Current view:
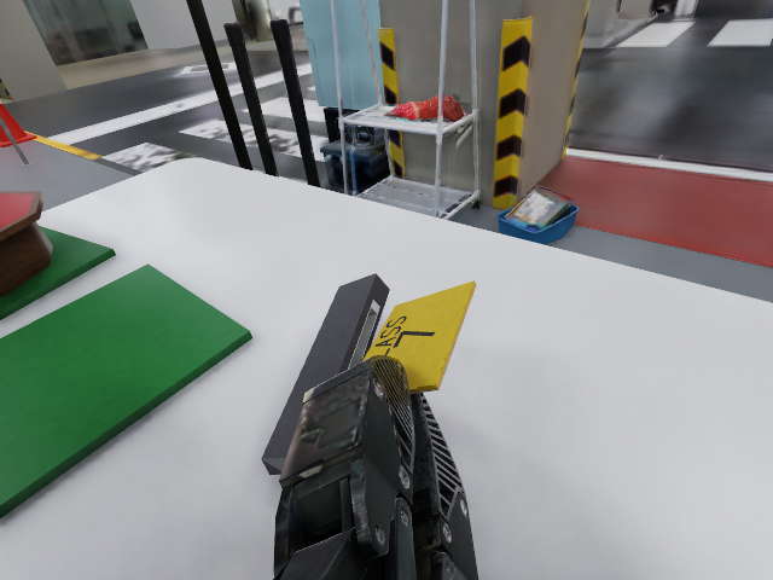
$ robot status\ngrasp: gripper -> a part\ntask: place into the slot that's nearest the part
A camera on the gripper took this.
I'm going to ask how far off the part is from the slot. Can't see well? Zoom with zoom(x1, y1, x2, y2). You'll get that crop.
zoom(300, 180, 560, 440)
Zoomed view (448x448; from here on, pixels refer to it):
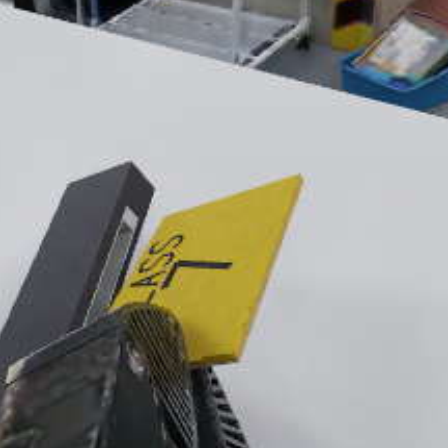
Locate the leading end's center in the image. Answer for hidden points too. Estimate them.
(124, 291)
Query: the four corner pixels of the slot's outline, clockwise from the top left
(122, 219), (133, 230), (59, 445), (44, 434)
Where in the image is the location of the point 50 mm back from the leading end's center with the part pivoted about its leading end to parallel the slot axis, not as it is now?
(274, 256)
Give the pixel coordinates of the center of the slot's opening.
(94, 320)
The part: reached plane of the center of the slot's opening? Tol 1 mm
No
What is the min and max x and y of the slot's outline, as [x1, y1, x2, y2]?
[44, 219, 133, 445]
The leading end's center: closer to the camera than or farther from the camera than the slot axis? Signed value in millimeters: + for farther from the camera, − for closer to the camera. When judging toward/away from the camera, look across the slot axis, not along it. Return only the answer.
3.5
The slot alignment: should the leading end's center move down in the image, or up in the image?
Down
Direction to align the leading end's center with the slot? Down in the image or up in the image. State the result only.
Down
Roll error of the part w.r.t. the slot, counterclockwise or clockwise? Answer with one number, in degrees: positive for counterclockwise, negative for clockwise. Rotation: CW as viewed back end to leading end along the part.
-13
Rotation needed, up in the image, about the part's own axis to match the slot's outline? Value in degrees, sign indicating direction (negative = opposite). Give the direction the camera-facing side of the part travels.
-13
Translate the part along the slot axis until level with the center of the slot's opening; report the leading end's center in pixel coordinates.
(97, 297)
